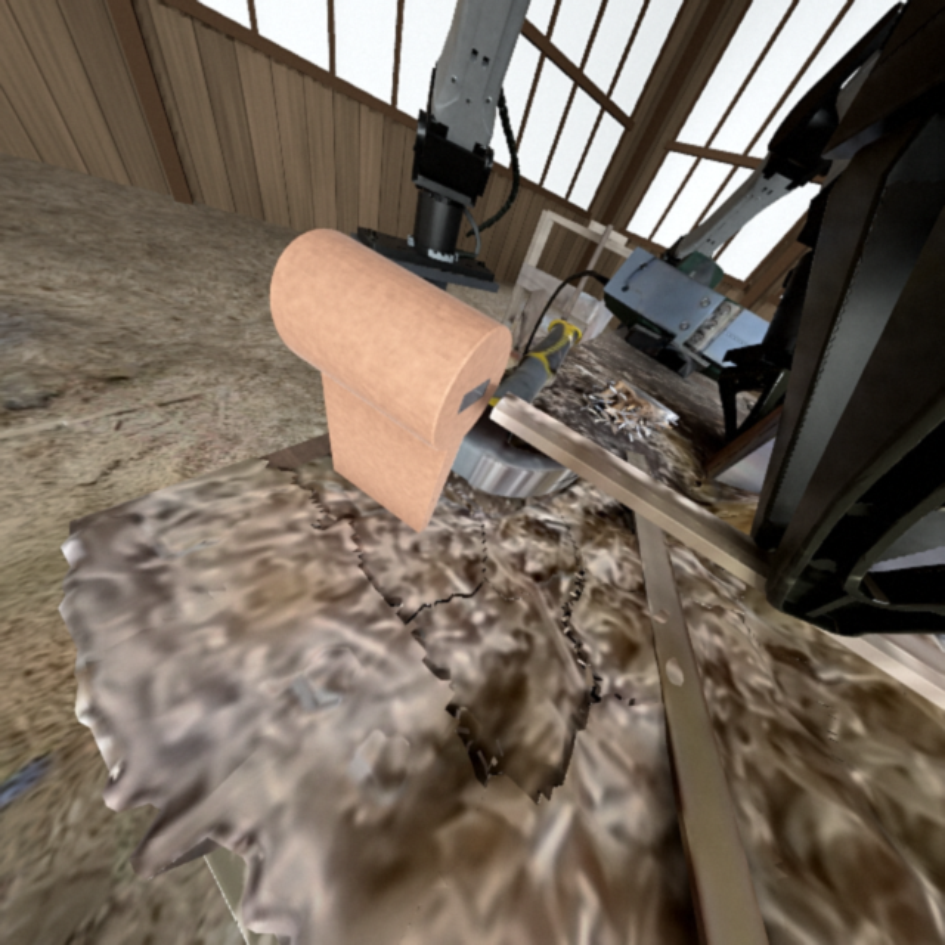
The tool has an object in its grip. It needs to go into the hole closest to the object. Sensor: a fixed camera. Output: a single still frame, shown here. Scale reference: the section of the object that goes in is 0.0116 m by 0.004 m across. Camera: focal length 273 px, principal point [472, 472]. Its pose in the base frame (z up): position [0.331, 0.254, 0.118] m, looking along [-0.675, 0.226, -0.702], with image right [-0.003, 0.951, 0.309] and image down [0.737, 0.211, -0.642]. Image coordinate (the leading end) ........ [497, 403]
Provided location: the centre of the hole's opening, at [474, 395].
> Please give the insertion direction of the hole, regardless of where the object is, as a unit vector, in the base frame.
[-0.51, -0.86, 0.00]
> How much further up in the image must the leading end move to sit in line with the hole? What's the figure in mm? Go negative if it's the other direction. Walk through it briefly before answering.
Leading end at [497, 403], hole at [474, 395]
Gap along the axis ≈ 7.0 mm
Pushed straight in, it lands at [476, 390]
Its miss has a component of 5.6 px up in the image
Scale that way ≈ 3.68 px/mm
Offset = 5.6 / 3.68 = 1.5 mm
Answer: -1.5
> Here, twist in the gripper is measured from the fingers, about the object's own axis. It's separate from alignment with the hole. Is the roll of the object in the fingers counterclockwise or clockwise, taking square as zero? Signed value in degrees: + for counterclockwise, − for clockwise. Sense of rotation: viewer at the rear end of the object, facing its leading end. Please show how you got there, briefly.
Across its leading end, its midline runs from [495, 409] to [500, 397]
Square in the fingers, that would run from [495, 409] to [500, 397]
So it's rolled about 0°
Answer: 0
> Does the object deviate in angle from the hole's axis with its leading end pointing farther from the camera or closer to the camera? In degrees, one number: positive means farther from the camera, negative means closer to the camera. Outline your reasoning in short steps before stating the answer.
Leading end at [497, 403]
50 mm back along its center line: [664, 506]
If it were straight, that would be at [665, 508]
The difference has a component of 1.9 px farther from the camera
At about 1.94 px/mm, that's 1.9 / 1.94 = 1.0 mm
Its rear end leans asin(1.0 / 50) = 1° that way, so its leading end points closer to the camera
Answer: -1
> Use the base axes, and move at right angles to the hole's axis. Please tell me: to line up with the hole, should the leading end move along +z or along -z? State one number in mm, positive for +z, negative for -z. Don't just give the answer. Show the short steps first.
Move down in the image ≈ 1.5 mm, along [0.44, -0.26, -0.86]
Move farther from the camera ≈ 0.8 mm, along [-0.74, 0.44, -0.51]
z: 1.5 × -0.86 + 0.8 × -0.51 = -1.7 mm
Answer: -1.7
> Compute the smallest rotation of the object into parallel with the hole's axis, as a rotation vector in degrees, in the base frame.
[0, 0, -1]
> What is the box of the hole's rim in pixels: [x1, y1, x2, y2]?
[460, 380, 488, 411]
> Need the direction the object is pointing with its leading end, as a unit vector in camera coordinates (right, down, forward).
[-0.82, -0.55, 0.13]
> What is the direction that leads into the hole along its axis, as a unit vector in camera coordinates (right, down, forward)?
[-0.82, -0.56, 0.15]
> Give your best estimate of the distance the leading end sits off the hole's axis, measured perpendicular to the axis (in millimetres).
1.7 mm
